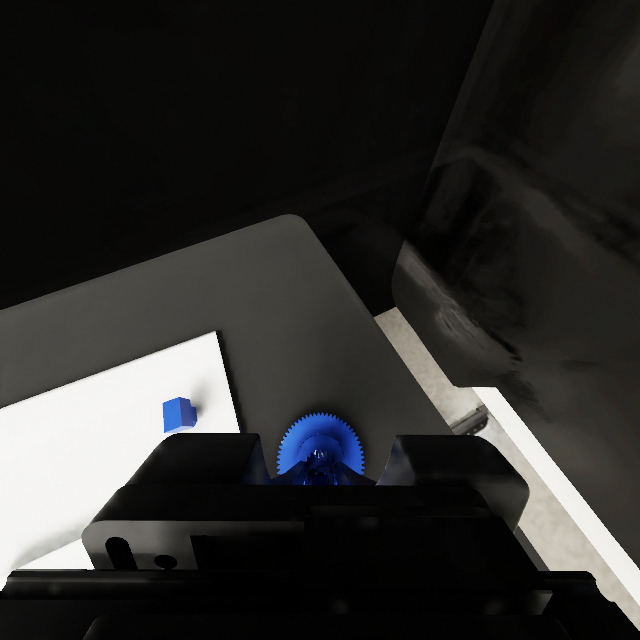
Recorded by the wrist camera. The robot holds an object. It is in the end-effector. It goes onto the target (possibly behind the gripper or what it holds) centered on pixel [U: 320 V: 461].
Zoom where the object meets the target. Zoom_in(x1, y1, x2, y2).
zoom_in(250, 410, 390, 550)
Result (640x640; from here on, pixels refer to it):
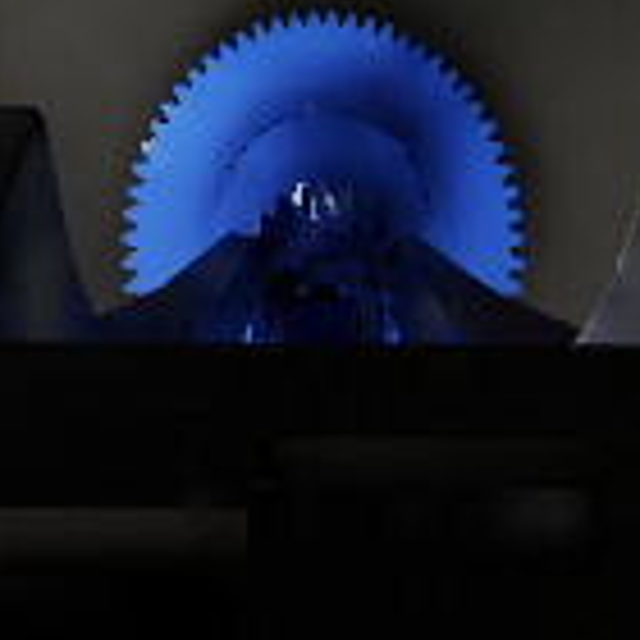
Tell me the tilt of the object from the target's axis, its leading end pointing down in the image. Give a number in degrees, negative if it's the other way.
-10
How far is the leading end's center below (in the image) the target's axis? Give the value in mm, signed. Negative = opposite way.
+3.7
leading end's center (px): [320, 268]
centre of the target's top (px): [322, 234]
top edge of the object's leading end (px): [320, 180]
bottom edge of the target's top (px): [323, 375]
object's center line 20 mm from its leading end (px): [322, 325]
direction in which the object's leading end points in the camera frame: [-0.01, 0.28, 0.96]
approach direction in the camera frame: [0.00, 0.45, 0.89]
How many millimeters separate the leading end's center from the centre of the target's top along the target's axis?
Unclear when looking along the axis: probably 0 to 14 mm. A look from the side would help.
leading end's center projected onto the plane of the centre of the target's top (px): [320, 264]
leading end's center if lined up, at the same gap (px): [322, 237]
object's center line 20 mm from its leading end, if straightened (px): [320, 291]
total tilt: 10°
